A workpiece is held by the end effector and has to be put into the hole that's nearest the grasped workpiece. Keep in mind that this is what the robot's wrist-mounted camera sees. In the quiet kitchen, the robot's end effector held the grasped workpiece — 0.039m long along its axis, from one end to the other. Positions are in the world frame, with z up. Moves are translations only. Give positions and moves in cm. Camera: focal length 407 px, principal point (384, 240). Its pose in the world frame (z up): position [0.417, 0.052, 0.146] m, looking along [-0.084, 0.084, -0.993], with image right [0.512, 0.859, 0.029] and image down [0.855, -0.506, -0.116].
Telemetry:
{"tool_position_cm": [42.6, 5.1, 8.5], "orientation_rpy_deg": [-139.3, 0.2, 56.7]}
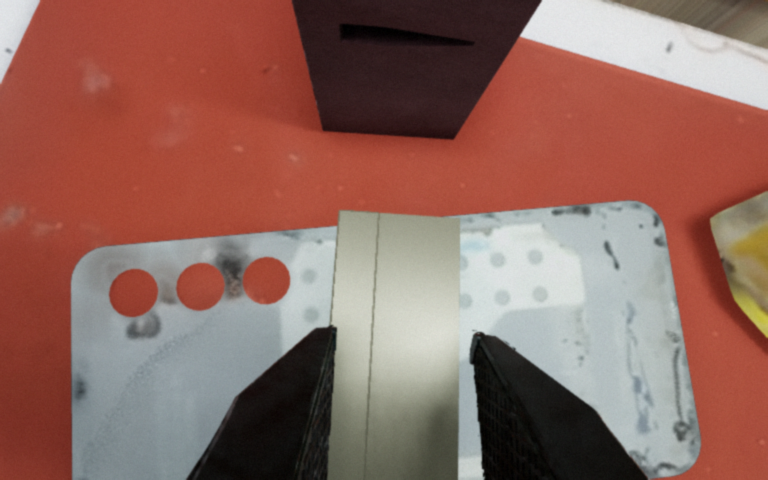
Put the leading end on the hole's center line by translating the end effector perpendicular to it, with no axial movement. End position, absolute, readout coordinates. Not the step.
[42.6, 5.1, 8.3]
